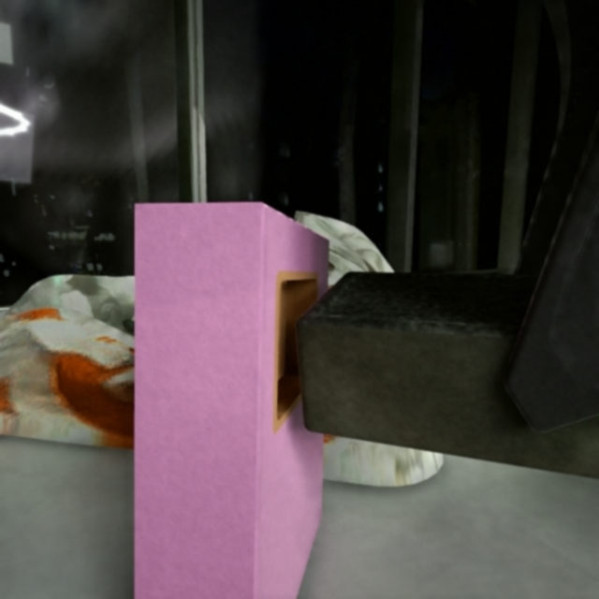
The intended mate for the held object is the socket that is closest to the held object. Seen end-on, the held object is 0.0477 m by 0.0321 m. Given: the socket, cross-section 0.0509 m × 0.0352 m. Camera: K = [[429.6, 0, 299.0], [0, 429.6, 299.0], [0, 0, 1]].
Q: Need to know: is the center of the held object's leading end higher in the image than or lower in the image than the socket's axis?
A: Lower

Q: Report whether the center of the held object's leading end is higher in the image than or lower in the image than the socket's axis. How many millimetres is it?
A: 1 mm lower

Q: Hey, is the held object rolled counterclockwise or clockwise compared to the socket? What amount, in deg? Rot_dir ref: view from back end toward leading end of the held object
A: 15° counterclockwise

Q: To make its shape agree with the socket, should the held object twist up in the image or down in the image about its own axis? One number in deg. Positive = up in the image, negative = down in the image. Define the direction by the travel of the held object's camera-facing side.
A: 15

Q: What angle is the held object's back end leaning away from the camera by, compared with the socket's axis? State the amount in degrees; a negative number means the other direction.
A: -9

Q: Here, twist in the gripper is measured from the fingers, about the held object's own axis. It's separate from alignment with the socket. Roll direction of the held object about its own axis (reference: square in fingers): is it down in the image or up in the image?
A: Down

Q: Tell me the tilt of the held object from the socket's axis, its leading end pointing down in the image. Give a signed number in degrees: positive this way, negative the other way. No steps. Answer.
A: -1

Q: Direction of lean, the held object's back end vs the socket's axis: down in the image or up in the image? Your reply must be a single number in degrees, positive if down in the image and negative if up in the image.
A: 1
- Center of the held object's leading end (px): (325, 341)
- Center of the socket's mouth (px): (300, 337)
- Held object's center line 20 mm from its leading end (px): (393, 347)
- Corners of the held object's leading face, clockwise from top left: (291, 319), (345, 270), (349, 356), (301, 433)
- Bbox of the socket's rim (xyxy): [276, 278, 316, 423]
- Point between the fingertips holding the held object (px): (510, 372)
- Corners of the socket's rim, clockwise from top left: (279, 280), (316, 278), (314, 376), (276, 423)
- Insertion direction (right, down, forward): [-0.98, -0.04, 0.21]
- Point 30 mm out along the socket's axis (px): (402, 343)
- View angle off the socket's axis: 78°
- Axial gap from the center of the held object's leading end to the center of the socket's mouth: 8 mm
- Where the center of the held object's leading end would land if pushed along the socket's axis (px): (300, 340)
